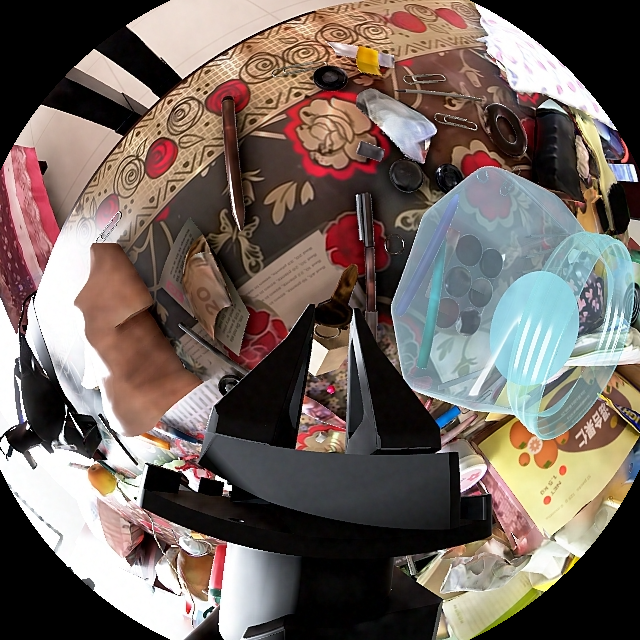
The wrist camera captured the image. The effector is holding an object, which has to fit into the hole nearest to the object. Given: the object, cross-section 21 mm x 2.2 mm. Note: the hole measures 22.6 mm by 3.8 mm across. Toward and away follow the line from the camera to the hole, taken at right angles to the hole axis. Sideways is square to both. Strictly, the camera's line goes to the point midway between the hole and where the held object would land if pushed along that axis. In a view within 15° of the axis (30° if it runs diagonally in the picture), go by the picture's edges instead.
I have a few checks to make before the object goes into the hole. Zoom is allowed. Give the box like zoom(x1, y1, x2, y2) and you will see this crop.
zoom(230, 190, 400, 360)
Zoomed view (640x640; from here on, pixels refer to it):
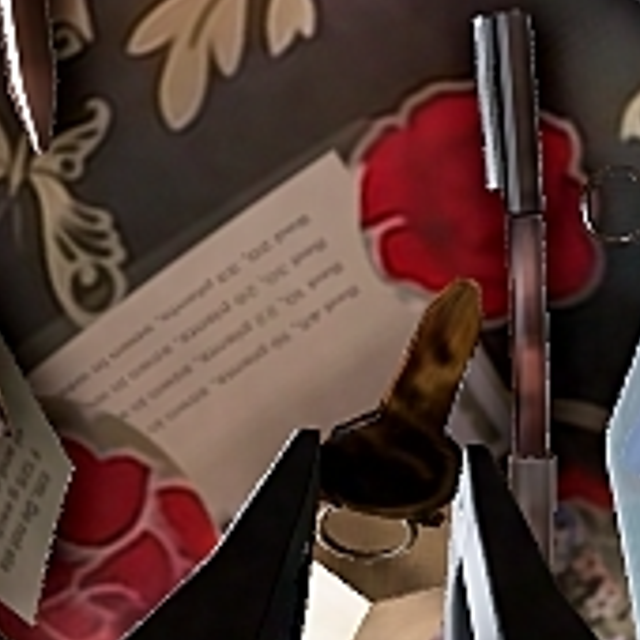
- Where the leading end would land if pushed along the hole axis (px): x=352, y=559

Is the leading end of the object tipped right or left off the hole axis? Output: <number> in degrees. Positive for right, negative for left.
1
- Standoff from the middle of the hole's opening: 0.5 mm
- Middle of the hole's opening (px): x=379, y=506

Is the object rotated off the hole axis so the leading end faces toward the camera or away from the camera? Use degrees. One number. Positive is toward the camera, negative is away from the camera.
1
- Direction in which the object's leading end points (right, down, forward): [-0.22, 0.60, 0.77]
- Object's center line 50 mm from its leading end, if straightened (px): x=457, y=324

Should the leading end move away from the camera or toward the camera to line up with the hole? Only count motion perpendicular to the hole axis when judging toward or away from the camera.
Away

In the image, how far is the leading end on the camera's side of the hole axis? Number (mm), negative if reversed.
11.7
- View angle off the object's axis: 36°
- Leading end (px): x=353, y=557
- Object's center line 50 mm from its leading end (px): x=454, y=317
